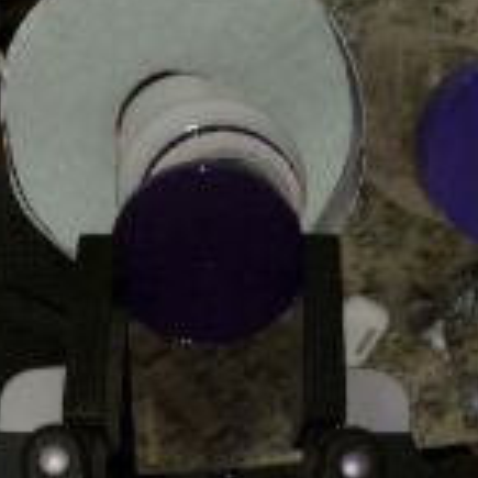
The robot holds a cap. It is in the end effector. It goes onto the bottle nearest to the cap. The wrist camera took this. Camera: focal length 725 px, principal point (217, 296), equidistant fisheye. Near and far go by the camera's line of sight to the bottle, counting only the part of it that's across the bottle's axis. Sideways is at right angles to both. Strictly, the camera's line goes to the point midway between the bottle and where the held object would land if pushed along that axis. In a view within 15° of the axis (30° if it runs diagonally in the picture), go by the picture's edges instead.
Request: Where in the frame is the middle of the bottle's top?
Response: (225, 219)
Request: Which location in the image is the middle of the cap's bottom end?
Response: (207, 251)
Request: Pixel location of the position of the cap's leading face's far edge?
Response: (242, 329)
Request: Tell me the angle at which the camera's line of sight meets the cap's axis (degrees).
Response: 24°
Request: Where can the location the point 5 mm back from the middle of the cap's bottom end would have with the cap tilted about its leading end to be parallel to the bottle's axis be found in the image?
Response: (210, 260)
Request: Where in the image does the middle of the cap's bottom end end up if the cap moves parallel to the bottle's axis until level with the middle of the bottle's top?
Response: (195, 220)
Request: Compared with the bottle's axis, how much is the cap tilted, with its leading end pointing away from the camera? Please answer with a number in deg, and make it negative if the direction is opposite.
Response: -1
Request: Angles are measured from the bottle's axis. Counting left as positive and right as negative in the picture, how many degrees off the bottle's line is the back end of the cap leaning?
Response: 8°
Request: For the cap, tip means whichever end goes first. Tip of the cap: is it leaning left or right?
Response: Right.
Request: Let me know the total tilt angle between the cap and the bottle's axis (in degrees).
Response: 9°
